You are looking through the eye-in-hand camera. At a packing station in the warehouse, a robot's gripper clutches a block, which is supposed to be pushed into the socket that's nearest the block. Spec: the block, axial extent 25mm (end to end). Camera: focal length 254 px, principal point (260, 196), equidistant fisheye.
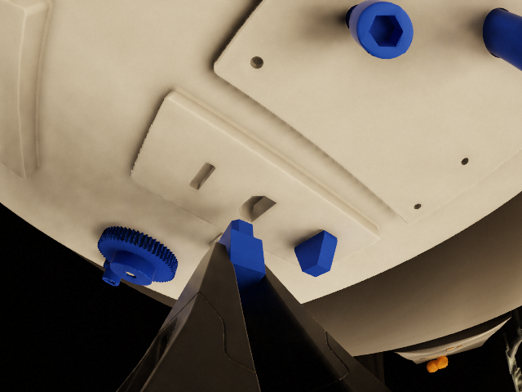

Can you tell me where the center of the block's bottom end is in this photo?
(233, 235)
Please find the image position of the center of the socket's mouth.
(254, 208)
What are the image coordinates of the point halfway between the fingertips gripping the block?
(237, 259)
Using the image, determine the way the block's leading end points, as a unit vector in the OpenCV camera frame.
[-0.07, -0.55, 0.83]
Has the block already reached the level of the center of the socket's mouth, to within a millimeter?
No
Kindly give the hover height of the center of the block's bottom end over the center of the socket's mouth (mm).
14.9 mm
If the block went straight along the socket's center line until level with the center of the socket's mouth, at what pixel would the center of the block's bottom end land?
(239, 207)
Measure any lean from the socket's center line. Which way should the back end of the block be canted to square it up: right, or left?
It should be canted left.
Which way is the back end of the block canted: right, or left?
It's canted right.
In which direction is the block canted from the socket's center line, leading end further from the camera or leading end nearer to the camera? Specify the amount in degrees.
Further, 14°
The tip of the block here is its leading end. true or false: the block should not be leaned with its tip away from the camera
true
